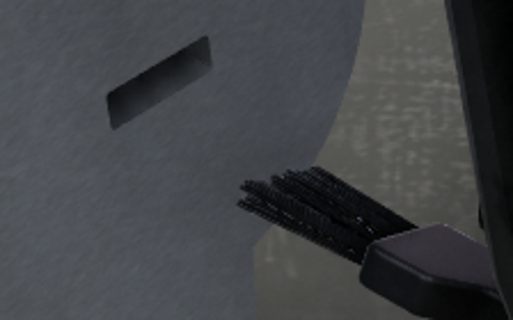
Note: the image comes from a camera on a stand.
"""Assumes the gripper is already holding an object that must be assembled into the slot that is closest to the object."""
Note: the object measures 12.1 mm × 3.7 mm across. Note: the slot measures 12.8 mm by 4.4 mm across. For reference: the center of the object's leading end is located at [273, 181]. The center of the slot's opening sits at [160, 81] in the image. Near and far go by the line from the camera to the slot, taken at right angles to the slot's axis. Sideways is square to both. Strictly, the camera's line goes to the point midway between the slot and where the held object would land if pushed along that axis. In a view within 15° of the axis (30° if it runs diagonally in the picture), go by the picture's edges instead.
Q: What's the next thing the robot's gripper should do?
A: Swing the object's rear end 8° toward the viewer, pivoting on its leading end. Roll it 28° anticlockwise, as seen from its rear end. Shift the object 3 mm toward the top of the picture. Then push it straight in.
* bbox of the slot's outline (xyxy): [105, 32, 212, 132]
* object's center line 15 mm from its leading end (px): [419, 261]
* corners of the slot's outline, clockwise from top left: [105, 94], [208, 32], [212, 70], [111, 132]
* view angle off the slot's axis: 49°
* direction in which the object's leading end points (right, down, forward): [-0.70, -0.37, 0.61]
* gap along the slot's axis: 17 mm
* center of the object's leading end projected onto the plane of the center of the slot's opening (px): [149, 107]
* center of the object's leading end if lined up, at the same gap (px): [286, 153]
